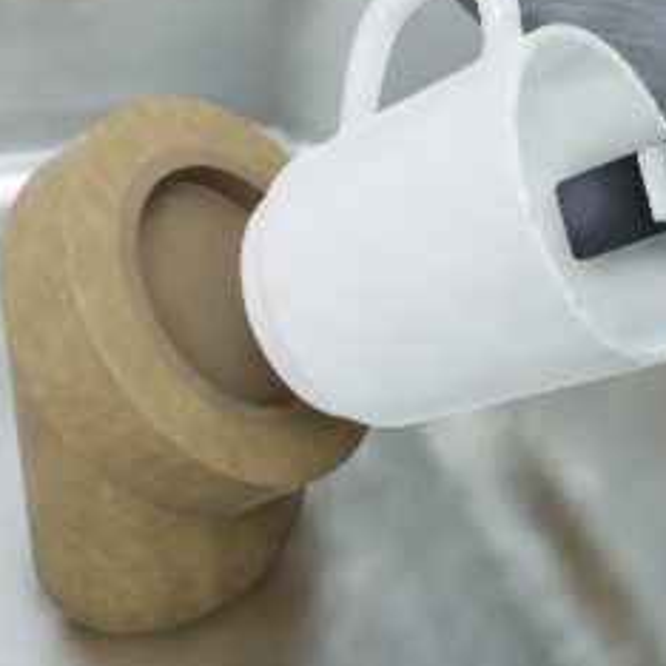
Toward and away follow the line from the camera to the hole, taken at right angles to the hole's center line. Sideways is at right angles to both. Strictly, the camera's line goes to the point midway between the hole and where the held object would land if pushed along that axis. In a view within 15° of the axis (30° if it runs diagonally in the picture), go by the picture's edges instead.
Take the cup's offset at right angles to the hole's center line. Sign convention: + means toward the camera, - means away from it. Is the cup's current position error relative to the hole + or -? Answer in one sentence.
The error is +.
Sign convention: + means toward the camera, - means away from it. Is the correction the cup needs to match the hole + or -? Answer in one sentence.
The correction is -.
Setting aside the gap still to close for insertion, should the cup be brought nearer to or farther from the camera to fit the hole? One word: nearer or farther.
farther
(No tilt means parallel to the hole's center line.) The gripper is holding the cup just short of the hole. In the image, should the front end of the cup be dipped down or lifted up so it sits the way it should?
down
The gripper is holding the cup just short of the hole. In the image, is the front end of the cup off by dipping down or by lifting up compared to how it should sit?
up
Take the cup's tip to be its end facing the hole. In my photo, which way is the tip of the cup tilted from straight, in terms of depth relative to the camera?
Away from the camera
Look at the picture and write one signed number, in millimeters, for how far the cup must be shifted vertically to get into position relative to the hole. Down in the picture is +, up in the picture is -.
-15.5 mm
